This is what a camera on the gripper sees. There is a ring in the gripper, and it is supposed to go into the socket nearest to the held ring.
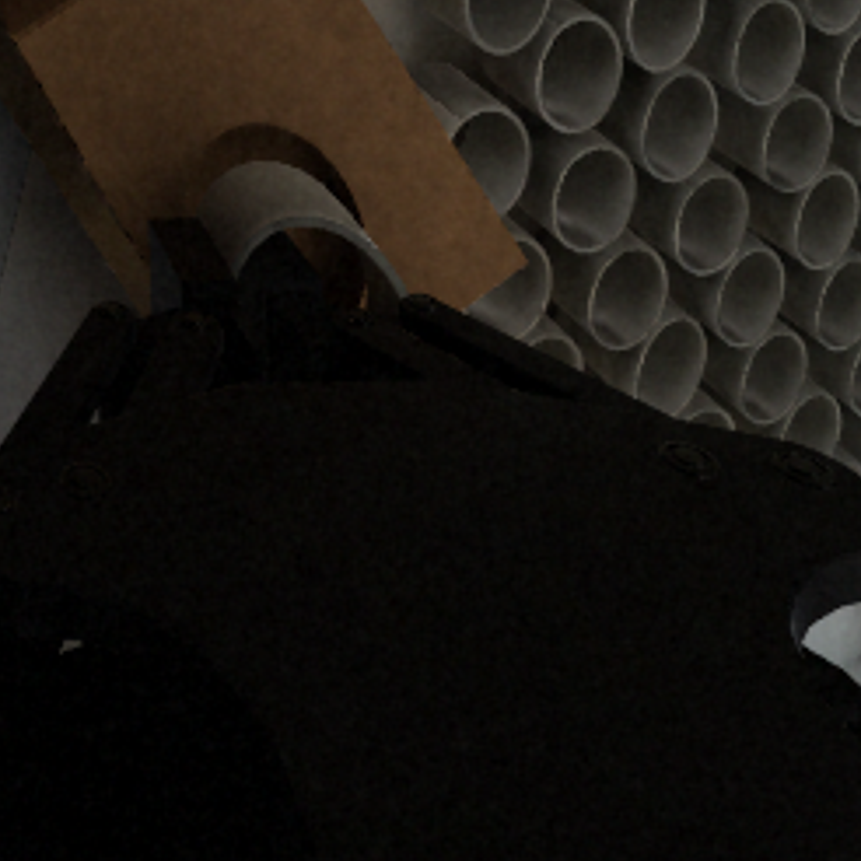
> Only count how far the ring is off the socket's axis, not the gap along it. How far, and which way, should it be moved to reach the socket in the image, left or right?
2.1 mm right
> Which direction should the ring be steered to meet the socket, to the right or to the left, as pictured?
It should be steered to the right.
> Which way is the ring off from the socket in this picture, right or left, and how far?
Left, 2.1 mm
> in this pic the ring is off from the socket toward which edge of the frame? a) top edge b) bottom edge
b
